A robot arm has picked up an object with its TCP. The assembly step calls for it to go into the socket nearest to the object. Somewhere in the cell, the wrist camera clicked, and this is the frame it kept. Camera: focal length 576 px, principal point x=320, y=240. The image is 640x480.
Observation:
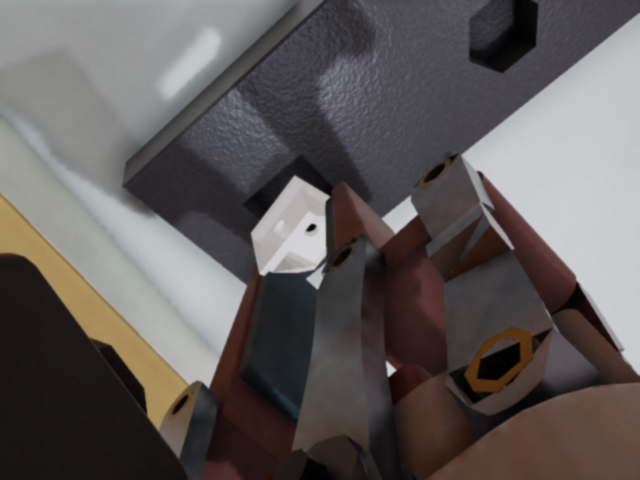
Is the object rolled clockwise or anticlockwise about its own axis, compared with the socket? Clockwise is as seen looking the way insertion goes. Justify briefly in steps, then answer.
Across its leading end, its midline runs from x=282, y=249 to x=326, y=194
Matched to the socket, that would run from x=276, y=245 to x=332, y=198
So it's rolled about 13° anticlockwise
Answer: Anticlockwise
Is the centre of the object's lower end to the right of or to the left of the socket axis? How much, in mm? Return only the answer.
0.0 mm
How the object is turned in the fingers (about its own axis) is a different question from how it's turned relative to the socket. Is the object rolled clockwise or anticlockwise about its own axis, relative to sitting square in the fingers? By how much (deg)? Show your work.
Across its leading end, its midline runs from x=282, y=249 to x=326, y=194
Square in the fingers, that would run from x=278, y=246 to x=330, y=197
So it's rolled about 9° anticlockwise
Answer: Anticlockwise, 9°
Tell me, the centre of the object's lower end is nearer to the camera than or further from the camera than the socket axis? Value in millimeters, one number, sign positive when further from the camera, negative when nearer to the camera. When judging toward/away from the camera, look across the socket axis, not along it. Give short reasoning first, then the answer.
Leading end at x=303, y=222, socket at x=297, y=204
Gap along the axis ≈ 4.5 mm
Pushed straight in, it lands at x=301, y=214
Its miss has a component of 10.3 px further from the camera
Scale that way ≈ 2.99 px/mm
Offset = 10.3 / 2.99 = 3.4 mm
Answer: 3.4
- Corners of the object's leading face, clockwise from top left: x=294, y=175, x=355, y=211, x=312, y=264, x=250, y=233
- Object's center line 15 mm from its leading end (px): x=314, y=251
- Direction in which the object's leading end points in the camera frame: [-0.21, -0.53, 0.82]
